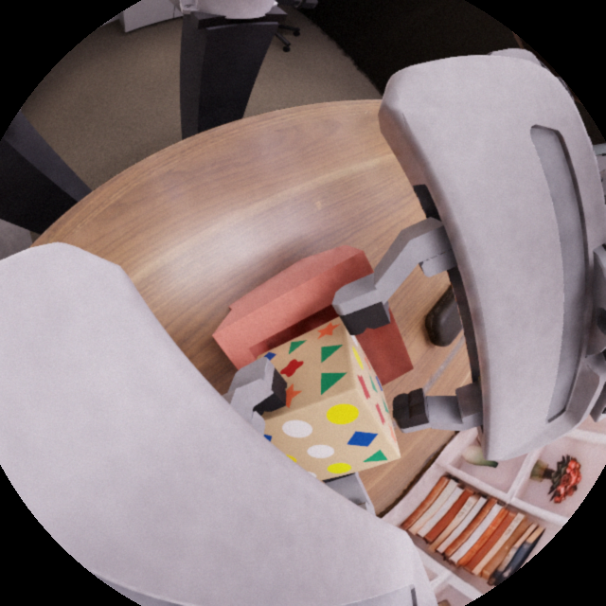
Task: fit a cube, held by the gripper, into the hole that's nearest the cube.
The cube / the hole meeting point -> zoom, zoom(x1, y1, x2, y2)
zoom(150, 210, 440, 500)
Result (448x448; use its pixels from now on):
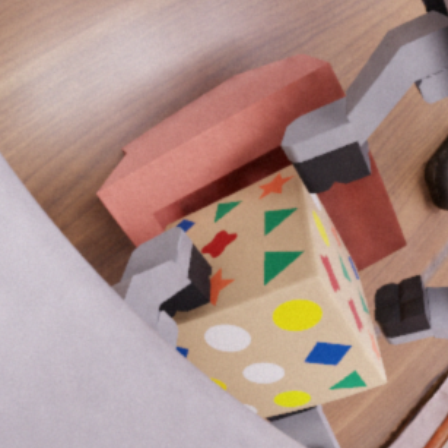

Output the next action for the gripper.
Tilt the cube's rear end 6° to the right and 4° toward the viewer, pivoting on its leading end. Shift the cube 4.0 mm to the left and 3.2 mm toward the viewer. Then slide it straight in.

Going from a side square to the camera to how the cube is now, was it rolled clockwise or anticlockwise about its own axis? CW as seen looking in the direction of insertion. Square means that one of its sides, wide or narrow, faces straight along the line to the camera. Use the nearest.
anticlockwise
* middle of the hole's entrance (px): (253, 237)
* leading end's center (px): (265, 249)
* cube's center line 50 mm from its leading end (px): (264, 355)
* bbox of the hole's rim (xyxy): [151, 142, 345, 310]
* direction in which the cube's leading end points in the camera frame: [0.07, -0.38, 0.92]
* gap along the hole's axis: 4.5 mm
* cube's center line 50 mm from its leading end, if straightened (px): (280, 346)
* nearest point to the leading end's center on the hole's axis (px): (254, 244)
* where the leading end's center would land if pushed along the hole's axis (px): (264, 243)
